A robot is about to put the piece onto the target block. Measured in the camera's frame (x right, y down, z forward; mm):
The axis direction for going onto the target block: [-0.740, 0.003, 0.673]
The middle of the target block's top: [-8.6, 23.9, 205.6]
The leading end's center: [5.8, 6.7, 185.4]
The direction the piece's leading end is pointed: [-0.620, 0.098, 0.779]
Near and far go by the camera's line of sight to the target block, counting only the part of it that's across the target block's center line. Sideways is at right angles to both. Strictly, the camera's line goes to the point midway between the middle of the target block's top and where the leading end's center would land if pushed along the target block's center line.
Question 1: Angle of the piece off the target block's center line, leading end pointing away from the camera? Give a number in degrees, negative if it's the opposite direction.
10
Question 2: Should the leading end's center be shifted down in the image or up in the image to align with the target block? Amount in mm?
16 mm down
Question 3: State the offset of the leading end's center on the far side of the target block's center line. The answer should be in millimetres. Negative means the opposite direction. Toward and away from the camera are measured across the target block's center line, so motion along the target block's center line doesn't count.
-7
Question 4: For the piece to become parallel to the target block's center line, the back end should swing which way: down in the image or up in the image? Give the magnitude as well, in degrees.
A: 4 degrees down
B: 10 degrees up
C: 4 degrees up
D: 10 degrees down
A
